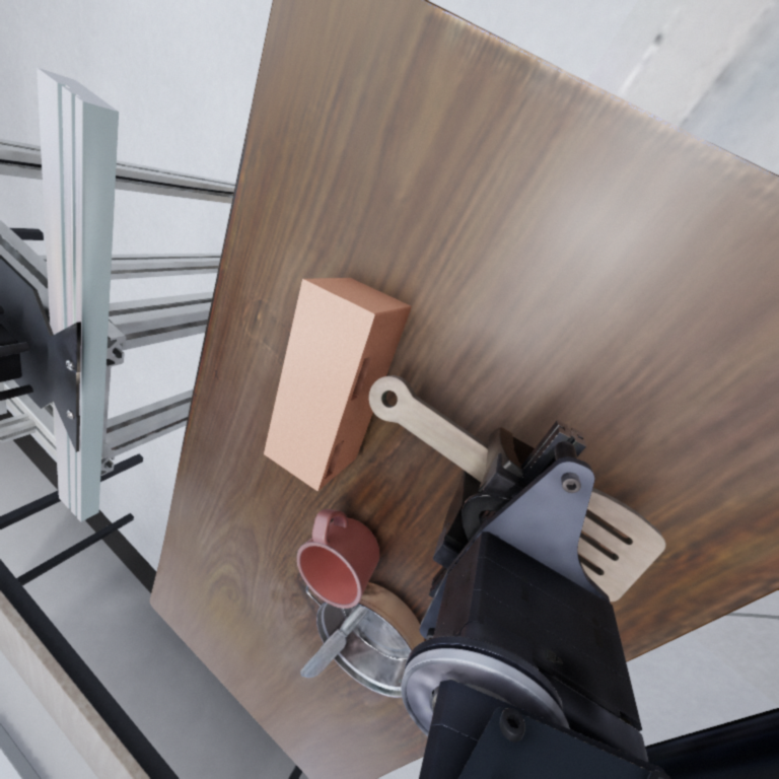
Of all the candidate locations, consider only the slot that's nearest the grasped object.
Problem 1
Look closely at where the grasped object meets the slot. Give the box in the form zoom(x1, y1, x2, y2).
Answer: zoom(320, 300, 550, 530)
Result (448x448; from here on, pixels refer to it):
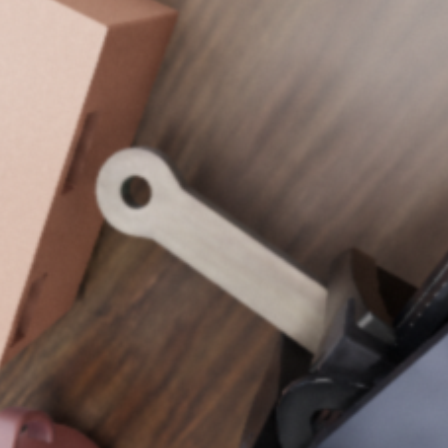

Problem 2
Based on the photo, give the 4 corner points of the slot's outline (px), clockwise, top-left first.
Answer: (87,113), (103,107), (76,187), (59,196)

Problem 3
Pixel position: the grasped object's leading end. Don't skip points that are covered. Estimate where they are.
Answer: (106,167)

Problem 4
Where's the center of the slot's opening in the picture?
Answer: (81,152)

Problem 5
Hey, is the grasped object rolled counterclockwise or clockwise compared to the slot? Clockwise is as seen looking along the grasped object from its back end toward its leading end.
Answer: Clockwise

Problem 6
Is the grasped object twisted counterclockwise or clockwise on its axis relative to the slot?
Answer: Clockwise

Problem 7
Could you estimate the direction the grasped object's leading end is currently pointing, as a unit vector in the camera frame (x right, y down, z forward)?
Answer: [-0.79, -0.54, 0.29]

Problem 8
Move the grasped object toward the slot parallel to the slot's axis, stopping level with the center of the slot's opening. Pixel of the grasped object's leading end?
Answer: (85,155)

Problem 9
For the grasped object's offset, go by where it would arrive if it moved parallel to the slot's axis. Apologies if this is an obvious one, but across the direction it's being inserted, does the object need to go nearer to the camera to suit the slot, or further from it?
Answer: nearer

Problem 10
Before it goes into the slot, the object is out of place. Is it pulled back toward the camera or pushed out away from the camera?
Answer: Pushed out

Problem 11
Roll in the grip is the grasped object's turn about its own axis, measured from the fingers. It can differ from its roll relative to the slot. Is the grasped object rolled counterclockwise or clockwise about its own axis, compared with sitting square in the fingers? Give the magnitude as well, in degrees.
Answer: Clockwise, 11.5 degrees

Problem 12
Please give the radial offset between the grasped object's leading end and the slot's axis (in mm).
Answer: 4 mm
